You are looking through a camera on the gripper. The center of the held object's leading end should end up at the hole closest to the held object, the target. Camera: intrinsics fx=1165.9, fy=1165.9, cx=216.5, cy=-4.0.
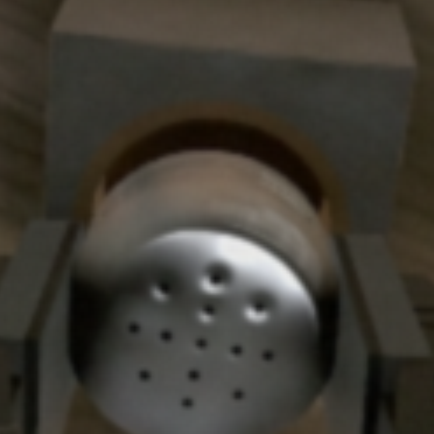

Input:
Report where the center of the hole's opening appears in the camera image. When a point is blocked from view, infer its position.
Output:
x=210, y=224

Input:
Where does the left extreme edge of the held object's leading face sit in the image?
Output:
x=82, y=258

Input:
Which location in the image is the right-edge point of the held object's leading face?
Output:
x=329, y=279

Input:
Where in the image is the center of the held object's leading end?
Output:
x=205, y=269

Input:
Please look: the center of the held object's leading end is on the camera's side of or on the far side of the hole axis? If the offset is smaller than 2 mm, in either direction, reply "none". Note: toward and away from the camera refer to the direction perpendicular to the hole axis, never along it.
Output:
camera's side

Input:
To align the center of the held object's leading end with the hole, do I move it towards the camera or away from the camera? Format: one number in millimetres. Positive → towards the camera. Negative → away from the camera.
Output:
-4

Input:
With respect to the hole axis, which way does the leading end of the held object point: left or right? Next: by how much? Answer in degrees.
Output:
left, 1°

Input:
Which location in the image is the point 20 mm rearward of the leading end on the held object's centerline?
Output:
x=201, y=341

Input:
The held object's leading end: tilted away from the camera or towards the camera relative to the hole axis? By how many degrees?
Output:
away, 10°

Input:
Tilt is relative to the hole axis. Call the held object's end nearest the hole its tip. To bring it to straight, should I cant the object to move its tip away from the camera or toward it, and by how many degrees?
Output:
Tip toward the camera, 10°

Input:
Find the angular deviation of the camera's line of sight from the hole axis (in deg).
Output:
32°

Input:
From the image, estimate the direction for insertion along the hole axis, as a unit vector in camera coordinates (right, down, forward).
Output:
[0.04, -0.36, 0.93]

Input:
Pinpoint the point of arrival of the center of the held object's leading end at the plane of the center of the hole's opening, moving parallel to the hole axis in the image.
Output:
x=211, y=203

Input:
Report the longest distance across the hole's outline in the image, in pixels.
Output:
237 px

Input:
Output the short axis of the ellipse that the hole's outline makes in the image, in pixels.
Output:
204 px
